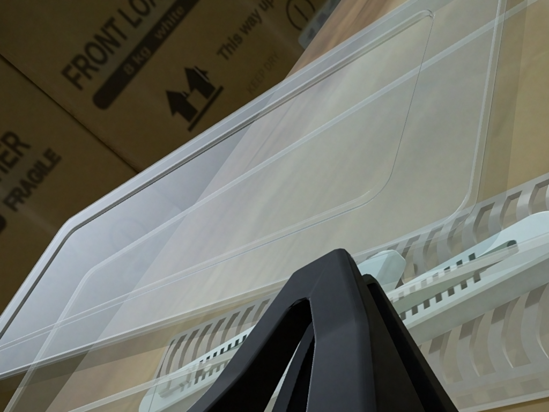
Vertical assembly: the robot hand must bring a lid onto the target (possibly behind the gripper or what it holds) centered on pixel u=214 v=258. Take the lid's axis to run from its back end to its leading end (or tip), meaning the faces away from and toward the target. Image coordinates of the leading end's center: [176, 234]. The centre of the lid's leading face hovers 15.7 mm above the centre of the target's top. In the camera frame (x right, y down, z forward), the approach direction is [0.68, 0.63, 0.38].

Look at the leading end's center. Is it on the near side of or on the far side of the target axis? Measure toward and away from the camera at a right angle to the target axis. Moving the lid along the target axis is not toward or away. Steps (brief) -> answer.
Leading end at [176, 234], target at [214, 258]
Gap along the axis ≈ 15.7 mm
Pushed straight on, it lands at [205, 258]
Its miss has a component of 6.4 px to the far side
Scale that way ≈ 0.92 px/mm
Offset = 6.4 / 0.92 = 7.0 mm
Answer: far side
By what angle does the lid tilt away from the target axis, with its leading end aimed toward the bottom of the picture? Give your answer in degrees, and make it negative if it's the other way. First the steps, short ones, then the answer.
Leading end at [176, 234]
10 mm back along its center line: [156, 218]
If it were straight, that would be at [156, 218]
The difference has a component of 0.3 px toward the bottom of the picture
At about 2.65 px/mm, that's 0.3 / 2.65 = 0.1 mm
Its back end leans asin(0.1 / 10) = 1° that way, so its leading end points toward the top of the picture
Answer: -1
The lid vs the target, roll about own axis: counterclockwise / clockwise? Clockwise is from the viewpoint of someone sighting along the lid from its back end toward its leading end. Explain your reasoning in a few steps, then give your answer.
Across its leading end, its midline runs from [108, 362] to [227, 138]
Matched to the target, that would run from [118, 359] to [218, 143]
So it's rolled about 6° clockwise
Answer: clockwise
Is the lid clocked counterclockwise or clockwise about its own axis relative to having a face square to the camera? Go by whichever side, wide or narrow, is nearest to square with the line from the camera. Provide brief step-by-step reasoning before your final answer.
Across its leading end, its midline runs from [108, 362] to [227, 138]
Square to the camera, that would run from [78, 351] to [268, 124]
So it's rolled about 34° counterclockwise
Answer: counterclockwise
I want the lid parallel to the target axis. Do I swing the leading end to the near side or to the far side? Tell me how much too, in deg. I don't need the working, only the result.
1 degree to the near side
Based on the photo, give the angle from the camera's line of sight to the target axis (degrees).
69
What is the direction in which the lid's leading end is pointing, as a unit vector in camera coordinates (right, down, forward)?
[0.68, 0.62, 0.39]
